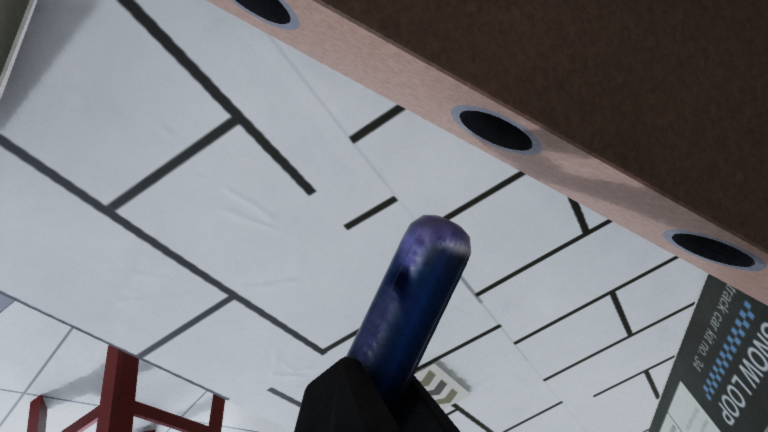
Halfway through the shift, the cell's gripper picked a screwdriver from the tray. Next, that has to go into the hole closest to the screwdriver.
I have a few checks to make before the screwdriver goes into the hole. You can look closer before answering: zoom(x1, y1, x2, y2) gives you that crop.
zoom(250, 92, 590, 432)
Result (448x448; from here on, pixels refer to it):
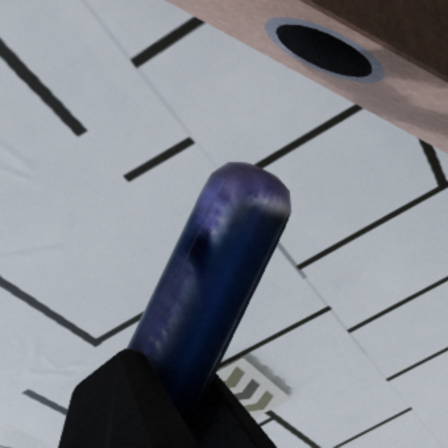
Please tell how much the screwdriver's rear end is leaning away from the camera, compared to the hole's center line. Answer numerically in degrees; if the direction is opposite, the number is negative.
4
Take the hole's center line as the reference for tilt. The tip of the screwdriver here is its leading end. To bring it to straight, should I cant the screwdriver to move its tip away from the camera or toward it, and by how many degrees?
Tip away from the camera, 4°
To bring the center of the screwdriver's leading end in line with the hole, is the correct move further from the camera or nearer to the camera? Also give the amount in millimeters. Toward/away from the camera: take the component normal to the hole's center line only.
6 mm nearer
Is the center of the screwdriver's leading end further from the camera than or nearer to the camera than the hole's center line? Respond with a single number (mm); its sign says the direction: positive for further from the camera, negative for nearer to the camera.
6
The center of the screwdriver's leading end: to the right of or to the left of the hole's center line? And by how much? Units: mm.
1 mm left
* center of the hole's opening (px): [323, 51]
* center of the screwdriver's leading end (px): [261, 169]
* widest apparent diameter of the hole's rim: 104 px
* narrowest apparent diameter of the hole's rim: 34 px
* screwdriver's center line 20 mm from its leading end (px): [208, 282]
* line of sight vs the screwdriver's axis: 86 degrees
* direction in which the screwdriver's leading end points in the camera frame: [0.43, -0.90, 0.02]
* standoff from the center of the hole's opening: 20 mm
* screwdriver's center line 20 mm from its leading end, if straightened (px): [206, 282]
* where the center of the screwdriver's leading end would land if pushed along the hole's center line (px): [315, 60]
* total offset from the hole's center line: 6 mm
